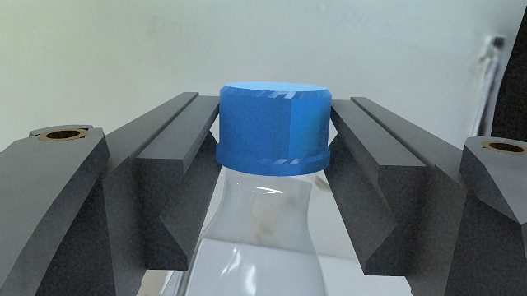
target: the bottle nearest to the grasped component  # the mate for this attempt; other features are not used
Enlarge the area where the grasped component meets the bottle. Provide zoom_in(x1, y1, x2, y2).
zoom_in(140, 60, 310, 230)
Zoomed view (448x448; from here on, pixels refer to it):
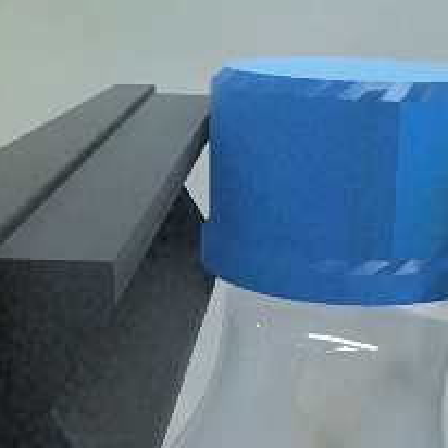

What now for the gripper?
Swing the grasped component's rear end 6 degrees right, pivoting on its bottom. Then guide it straight on.

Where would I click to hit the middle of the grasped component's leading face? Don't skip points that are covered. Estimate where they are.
(350, 258)

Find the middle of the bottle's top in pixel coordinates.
(341, 305)

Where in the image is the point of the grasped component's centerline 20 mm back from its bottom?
(358, 76)

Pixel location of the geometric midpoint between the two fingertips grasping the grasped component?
(352, 188)

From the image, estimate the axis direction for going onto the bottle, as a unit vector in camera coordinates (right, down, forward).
[-0.15, 0.96, 0.25]

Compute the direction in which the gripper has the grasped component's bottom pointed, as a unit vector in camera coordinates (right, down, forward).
[-0.03, 0.97, 0.26]

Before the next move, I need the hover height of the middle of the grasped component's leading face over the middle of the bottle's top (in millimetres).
5.5 mm

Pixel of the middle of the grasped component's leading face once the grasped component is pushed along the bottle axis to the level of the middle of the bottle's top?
(342, 304)

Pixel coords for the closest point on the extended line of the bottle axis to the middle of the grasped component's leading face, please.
(348, 259)
